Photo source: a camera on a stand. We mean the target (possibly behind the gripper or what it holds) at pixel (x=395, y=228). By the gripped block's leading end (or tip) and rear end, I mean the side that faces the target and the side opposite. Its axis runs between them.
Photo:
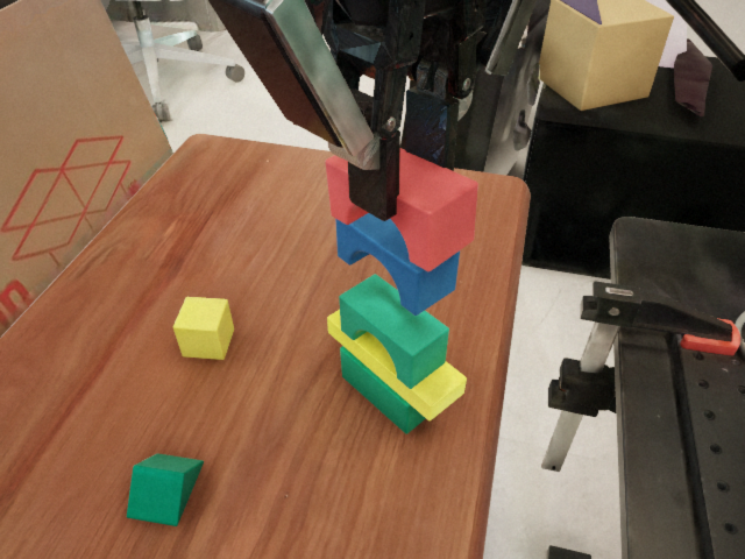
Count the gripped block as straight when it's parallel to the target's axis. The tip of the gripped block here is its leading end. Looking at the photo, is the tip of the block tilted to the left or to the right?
To the right.
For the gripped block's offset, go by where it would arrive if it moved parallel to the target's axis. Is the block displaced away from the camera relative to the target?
No
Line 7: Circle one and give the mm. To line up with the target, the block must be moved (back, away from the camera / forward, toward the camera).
Back, away from the camera, 23 mm
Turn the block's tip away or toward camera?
away
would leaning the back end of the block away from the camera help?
no
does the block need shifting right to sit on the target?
no
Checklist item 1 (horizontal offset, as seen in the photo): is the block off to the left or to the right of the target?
Right
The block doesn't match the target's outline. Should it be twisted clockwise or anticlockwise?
clockwise
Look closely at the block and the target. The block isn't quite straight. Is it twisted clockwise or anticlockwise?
anticlockwise
